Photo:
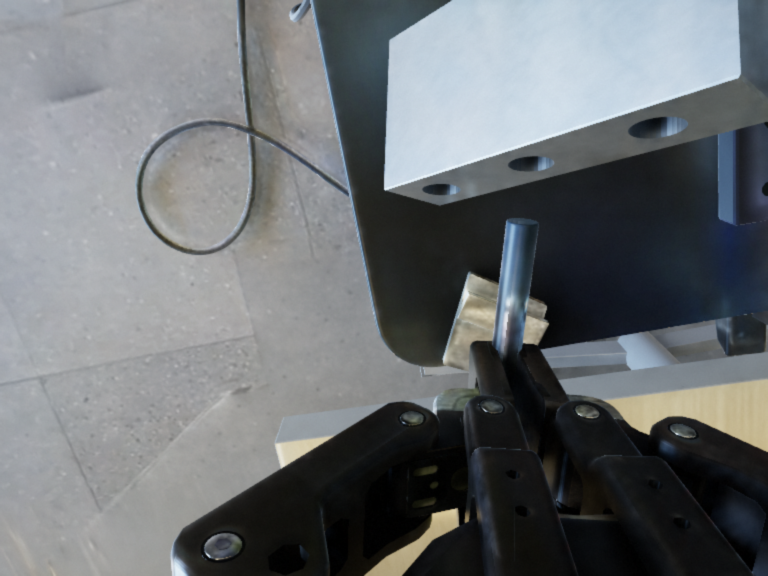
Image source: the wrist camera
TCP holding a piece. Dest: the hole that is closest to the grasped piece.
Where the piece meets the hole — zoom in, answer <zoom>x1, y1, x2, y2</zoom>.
<zoom>360, 80, 630, 350</zoom>
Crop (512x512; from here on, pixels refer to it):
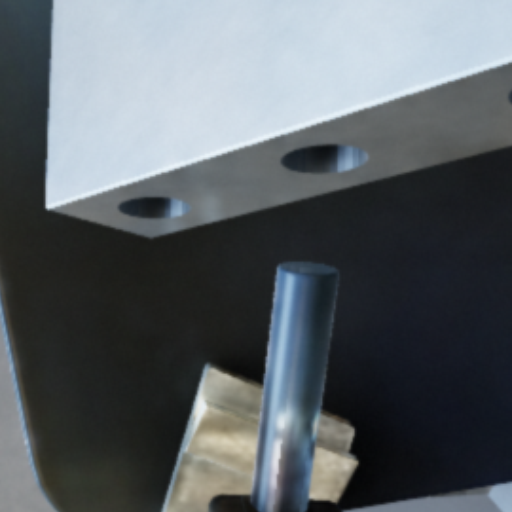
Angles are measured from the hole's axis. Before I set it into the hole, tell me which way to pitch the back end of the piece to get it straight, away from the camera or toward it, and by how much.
Toward the camera by 26°
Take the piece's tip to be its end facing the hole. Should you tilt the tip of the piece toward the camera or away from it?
away
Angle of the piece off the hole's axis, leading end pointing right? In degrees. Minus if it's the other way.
7
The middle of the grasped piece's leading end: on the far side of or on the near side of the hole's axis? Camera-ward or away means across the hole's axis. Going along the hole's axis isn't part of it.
Near side
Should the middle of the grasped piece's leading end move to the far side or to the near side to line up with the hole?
Far side
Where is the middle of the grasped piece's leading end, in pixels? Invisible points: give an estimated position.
(308, 267)
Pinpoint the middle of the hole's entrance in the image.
(324, 159)
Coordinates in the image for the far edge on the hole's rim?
(323, 173)
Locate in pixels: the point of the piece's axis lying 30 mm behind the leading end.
(283, 466)
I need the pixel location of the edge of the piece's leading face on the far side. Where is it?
(310, 261)
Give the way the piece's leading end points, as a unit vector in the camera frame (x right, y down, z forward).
[0.04, -0.94, -0.34]
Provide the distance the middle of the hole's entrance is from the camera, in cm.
16.0 cm
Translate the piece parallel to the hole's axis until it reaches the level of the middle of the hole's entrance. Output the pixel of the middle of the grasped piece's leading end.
(309, 156)
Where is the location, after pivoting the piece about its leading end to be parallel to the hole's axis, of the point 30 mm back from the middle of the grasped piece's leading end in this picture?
(307, 484)
